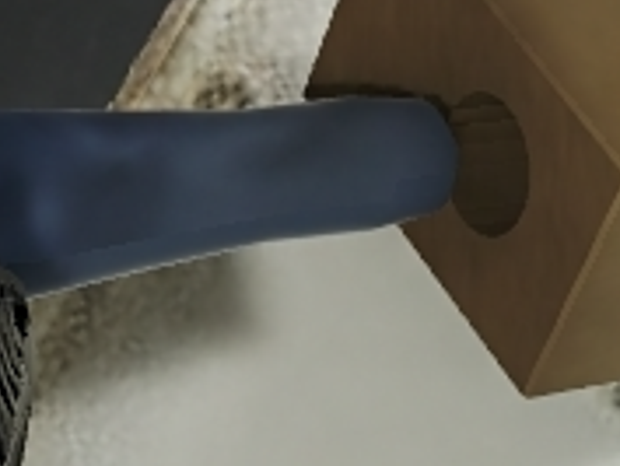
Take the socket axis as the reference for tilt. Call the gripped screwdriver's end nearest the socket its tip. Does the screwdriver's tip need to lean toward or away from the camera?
It needs to lean away from the camera.
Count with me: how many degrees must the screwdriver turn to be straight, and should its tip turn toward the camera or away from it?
2 degrees, away from the camera.
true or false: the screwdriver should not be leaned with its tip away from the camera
false
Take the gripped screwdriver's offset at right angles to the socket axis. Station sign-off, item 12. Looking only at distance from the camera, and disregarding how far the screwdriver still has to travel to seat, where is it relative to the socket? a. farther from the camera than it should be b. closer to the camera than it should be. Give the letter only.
a
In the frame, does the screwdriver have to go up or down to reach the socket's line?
It has to go down in the frame.
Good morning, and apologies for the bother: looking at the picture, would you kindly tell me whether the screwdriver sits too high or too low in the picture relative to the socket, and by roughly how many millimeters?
Too high, by 1.3 mm
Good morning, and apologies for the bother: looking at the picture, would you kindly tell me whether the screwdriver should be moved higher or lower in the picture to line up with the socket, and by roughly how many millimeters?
Lower, by 1.3 mm
